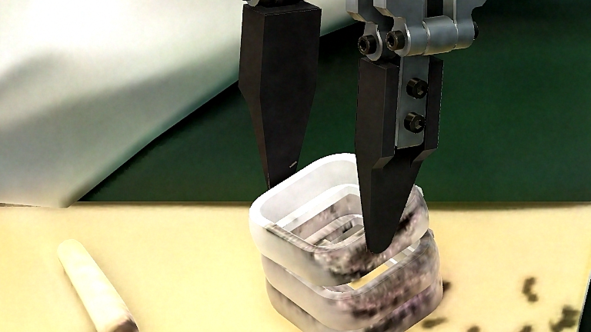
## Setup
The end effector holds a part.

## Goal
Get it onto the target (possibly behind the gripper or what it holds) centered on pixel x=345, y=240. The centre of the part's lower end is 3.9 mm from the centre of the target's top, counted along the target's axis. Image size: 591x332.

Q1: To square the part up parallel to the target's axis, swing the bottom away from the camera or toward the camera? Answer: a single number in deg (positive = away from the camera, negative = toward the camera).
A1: 7
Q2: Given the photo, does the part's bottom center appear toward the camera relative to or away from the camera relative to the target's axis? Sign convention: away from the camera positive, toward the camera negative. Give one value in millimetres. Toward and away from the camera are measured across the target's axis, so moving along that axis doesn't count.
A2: -0.8
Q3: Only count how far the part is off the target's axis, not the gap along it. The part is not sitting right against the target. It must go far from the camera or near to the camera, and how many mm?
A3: Far from the camera, by 0.8 mm.
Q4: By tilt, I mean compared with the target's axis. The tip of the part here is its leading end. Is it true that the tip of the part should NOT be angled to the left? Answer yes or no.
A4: no
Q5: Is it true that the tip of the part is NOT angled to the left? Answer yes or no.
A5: yes
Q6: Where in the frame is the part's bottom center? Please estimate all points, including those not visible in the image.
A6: (342, 232)
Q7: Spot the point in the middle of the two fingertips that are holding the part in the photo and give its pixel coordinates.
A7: (328, 227)
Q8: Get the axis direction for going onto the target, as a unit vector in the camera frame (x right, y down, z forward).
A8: [0.20, 0.77, 0.60]
